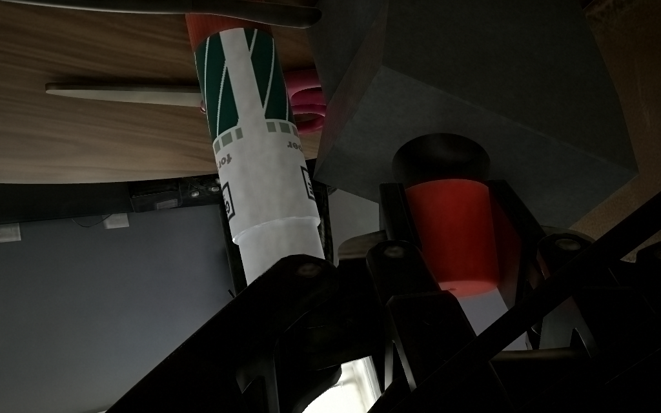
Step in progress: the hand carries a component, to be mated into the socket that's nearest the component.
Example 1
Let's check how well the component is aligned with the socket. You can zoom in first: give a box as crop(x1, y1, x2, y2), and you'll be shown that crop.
crop(300, 80, 550, 330)
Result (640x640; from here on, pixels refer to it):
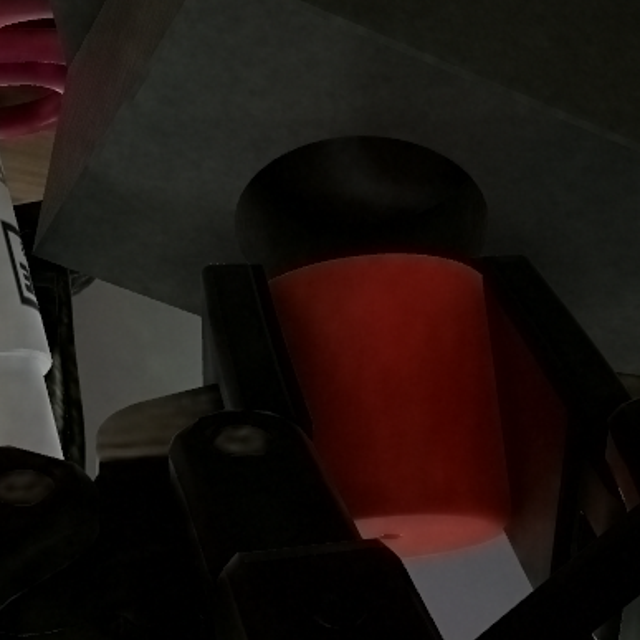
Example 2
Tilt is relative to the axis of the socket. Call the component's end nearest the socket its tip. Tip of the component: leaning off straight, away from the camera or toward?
Toward
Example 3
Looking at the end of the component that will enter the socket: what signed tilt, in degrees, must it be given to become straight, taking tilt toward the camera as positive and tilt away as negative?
-20°
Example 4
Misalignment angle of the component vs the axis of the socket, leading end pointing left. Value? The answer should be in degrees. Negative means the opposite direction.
6
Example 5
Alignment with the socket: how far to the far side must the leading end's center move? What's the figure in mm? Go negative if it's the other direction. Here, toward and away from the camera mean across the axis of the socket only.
0.1
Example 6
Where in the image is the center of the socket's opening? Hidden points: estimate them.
(359, 227)
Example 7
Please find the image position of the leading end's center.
(363, 300)
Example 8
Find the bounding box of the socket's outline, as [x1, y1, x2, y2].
[234, 135, 489, 308]
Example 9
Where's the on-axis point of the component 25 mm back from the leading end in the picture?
(388, 524)
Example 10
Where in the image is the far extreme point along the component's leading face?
(358, 340)
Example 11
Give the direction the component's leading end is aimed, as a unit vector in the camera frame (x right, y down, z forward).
[-0.04, -0.94, 0.35]
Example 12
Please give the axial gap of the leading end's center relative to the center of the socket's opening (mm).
11.0 mm
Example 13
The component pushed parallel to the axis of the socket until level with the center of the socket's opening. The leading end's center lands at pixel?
(364, 227)
